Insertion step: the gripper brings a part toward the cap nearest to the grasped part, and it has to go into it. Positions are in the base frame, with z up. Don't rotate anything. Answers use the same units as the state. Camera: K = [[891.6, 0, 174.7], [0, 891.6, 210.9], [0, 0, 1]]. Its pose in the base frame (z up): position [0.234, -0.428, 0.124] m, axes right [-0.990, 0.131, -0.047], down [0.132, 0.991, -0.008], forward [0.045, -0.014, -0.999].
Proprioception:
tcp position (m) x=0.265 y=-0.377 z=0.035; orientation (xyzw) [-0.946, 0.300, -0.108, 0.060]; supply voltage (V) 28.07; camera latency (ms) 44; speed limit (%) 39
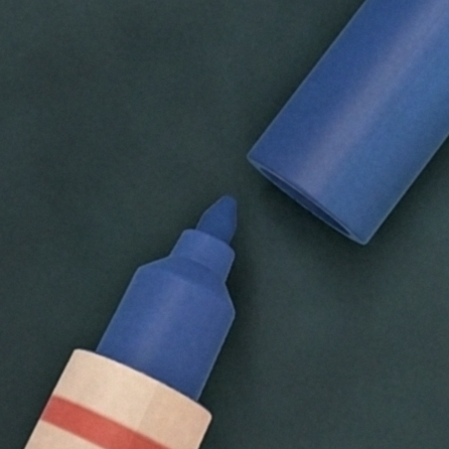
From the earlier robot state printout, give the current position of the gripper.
x=0.265 y=-0.377 z=0.035
